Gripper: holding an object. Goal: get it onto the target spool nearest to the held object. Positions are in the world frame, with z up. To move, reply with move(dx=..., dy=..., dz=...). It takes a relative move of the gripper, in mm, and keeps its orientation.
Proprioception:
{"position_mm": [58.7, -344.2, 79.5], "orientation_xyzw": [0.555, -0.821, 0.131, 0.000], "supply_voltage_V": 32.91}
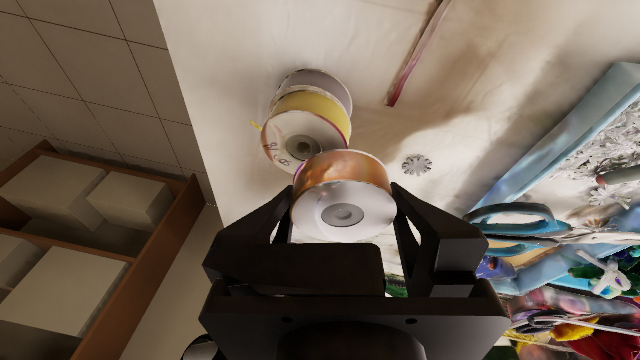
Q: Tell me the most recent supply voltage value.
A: 32.91 V
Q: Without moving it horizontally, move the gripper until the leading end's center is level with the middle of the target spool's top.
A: move(dx=0.0, dy=0.0, dz=-25.6)
